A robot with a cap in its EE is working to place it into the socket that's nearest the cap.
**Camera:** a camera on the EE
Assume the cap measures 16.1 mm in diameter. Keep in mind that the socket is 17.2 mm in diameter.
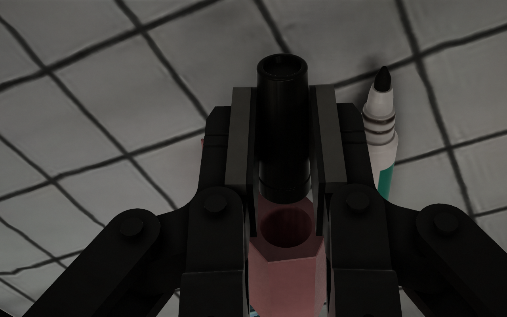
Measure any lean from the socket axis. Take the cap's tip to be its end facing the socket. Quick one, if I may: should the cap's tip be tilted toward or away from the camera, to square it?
Away
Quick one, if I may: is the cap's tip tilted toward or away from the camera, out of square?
Toward
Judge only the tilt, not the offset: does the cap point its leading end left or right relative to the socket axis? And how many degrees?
left, 0.7°
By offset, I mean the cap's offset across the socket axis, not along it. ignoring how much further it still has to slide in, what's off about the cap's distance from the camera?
it's too far
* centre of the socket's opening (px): (286, 225)
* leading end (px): (284, 187)
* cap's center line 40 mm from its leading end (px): (282, 77)
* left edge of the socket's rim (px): (260, 226)
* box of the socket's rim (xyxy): [260, 205, 312, 247]
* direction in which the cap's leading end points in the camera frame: [0.05, 0.77, 0.64]
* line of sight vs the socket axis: 36.1°
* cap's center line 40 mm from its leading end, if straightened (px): (280, 88)
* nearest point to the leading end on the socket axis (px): (284, 194)
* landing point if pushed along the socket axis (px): (285, 219)
